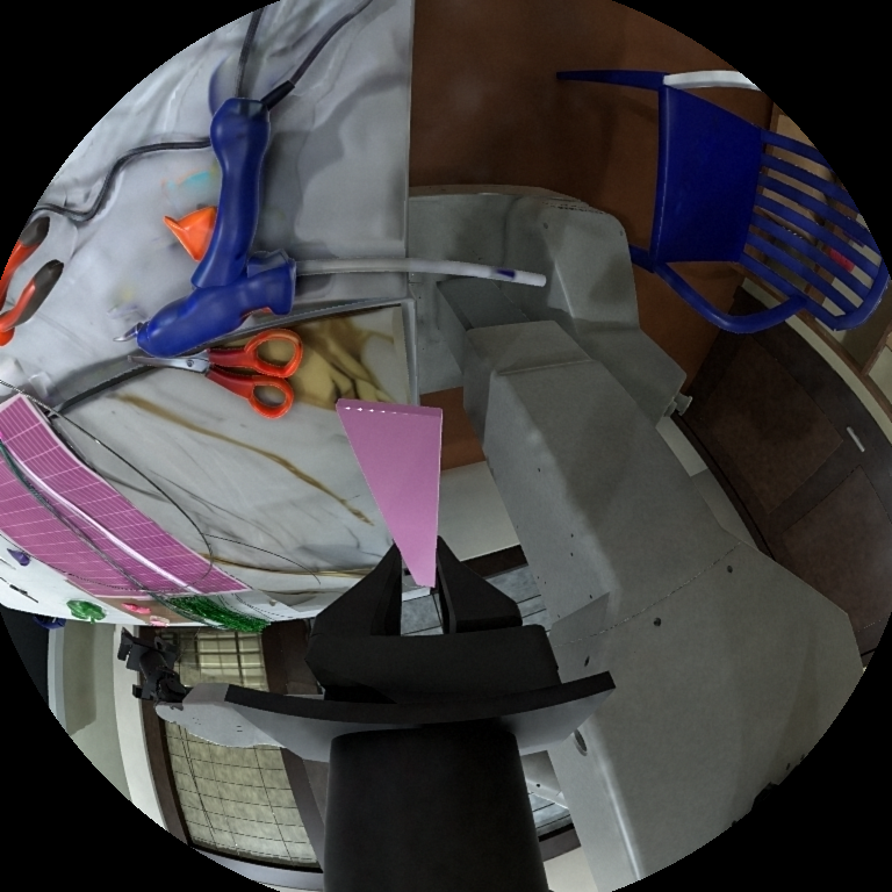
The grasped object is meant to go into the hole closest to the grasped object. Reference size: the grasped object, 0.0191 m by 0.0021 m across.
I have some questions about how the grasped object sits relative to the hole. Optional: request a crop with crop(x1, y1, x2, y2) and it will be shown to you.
crop(370, 520, 490, 640)
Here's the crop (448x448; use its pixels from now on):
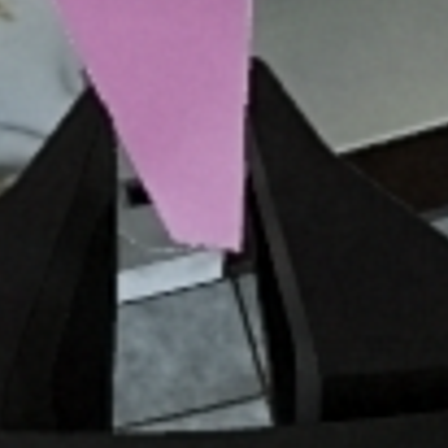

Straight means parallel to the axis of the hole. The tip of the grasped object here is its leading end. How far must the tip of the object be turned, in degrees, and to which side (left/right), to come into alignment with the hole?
2 degrees, left

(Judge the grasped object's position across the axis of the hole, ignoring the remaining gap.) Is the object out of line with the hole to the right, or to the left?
right

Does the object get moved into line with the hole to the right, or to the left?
left

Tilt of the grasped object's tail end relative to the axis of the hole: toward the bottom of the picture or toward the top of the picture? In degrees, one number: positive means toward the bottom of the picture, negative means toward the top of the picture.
-5

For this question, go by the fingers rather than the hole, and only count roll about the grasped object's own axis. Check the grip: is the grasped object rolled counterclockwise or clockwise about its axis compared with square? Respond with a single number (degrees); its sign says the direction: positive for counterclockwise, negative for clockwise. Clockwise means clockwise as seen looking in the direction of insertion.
-12

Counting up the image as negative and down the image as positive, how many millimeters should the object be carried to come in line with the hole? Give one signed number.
-18 mm

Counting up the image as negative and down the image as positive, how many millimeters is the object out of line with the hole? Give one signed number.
+18 mm

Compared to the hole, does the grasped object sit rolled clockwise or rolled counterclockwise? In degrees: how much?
clockwise, 21°

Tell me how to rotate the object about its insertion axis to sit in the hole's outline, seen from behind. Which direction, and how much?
Counterclockwise, 21 degrees

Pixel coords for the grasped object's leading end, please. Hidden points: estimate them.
[206, 242]

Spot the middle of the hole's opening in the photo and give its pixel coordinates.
[166, 186]

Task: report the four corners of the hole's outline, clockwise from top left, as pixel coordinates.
[123, 182], [203, 165], [208, 190], [129, 207]

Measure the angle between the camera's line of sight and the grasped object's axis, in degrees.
5°

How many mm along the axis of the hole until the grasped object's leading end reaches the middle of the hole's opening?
Can't tell exactly from nearly end-on: probably 2 to 42 mm. A look from the side would help.

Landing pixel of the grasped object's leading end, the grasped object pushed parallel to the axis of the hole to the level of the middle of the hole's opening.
[206, 243]

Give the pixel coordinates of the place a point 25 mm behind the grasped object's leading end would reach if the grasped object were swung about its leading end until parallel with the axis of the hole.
[207, 241]
